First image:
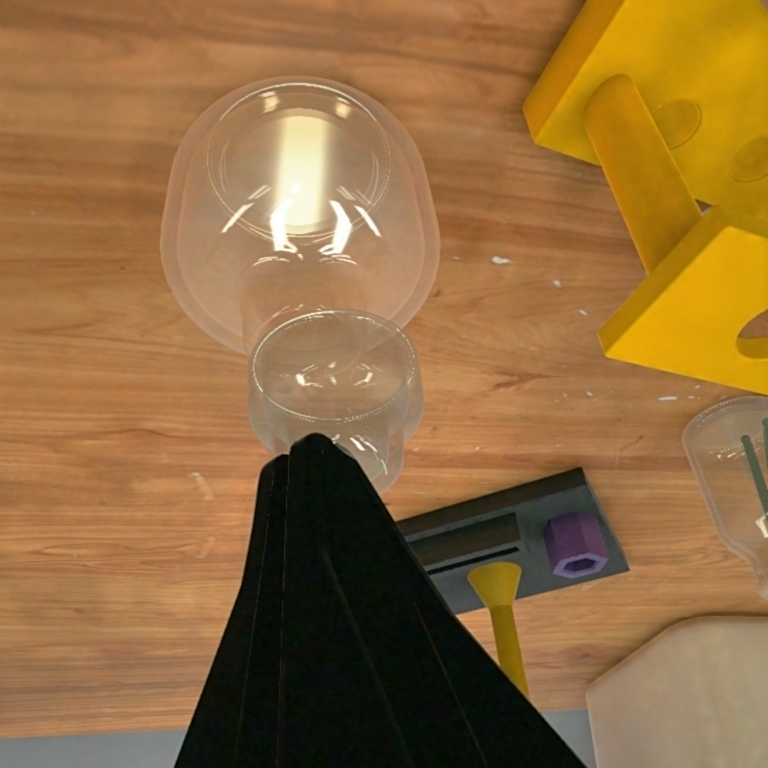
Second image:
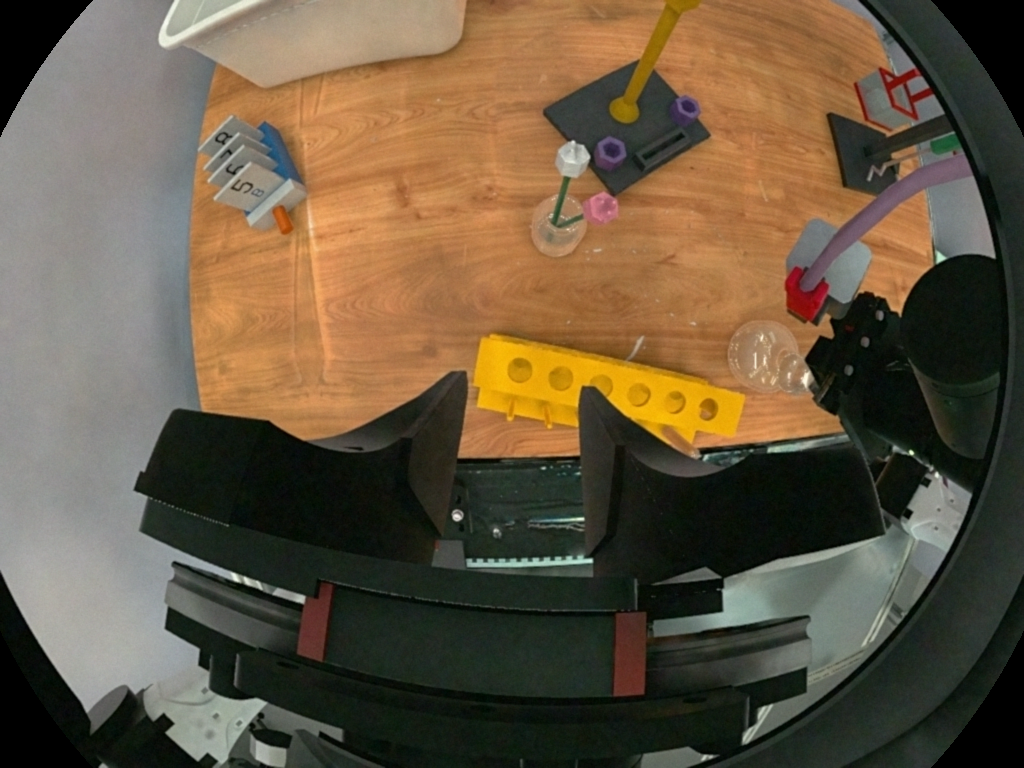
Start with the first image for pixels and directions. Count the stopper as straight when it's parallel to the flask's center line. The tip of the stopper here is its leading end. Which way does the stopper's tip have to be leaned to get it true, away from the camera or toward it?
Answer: Toward
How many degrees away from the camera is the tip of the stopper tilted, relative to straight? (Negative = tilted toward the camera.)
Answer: 3°
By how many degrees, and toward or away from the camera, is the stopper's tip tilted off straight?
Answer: 3 degrees, away from the camera.
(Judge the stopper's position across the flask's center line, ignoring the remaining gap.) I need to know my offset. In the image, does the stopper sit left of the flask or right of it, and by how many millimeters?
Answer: Right of it, 6.3 mm
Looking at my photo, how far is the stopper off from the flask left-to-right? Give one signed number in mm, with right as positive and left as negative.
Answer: +6.3 mm
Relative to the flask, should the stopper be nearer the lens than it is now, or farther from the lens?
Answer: Farther
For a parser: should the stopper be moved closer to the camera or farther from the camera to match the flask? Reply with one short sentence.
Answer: It should be moved farther from the camera.
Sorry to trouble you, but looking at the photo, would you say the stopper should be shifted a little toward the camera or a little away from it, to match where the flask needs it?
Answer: away
